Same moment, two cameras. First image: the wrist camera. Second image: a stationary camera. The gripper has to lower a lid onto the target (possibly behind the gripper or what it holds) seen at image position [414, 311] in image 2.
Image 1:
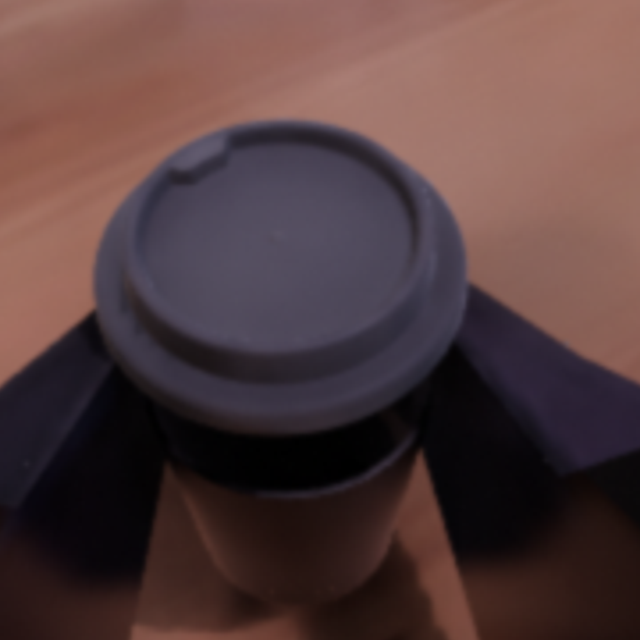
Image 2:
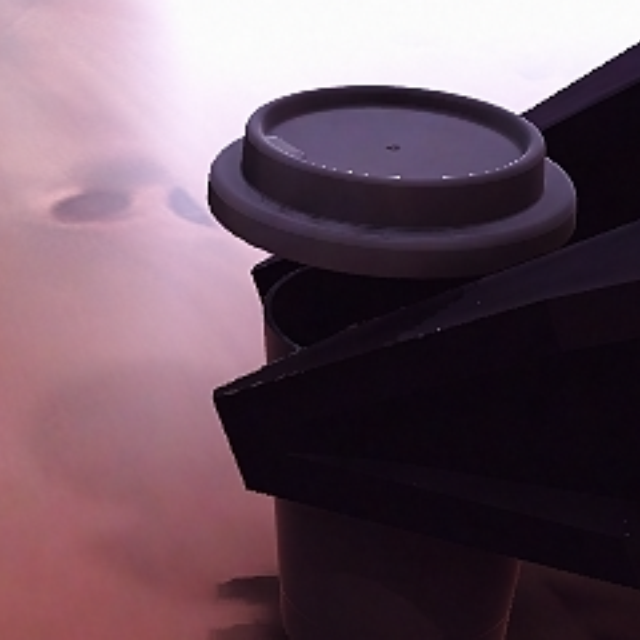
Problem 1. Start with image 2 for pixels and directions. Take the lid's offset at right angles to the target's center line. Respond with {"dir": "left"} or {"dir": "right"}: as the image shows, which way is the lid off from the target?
{"dir": "left"}
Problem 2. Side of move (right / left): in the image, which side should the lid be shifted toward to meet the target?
Right
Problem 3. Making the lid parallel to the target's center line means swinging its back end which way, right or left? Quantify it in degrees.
Left, 1 degree
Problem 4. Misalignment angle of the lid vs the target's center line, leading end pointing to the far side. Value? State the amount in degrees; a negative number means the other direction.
0
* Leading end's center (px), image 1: x=280, y=277
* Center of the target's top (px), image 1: x=289, y=369
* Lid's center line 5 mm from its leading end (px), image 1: x=278, y=245
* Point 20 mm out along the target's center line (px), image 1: x=280, y=245
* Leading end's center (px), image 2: x=389, y=204
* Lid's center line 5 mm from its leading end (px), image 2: x=392, y=158
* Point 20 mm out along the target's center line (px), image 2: x=424, y=126
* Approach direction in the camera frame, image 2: [-0.01, 0.95, 0.32]
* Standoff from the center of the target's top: 11.6 mm
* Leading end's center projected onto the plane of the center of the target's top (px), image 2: x=383, y=310
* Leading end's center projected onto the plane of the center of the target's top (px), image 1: x=285, y=345
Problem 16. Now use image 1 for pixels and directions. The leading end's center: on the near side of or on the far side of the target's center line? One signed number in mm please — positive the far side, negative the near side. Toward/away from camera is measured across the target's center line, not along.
3.1
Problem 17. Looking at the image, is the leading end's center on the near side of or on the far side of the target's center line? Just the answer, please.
Far side
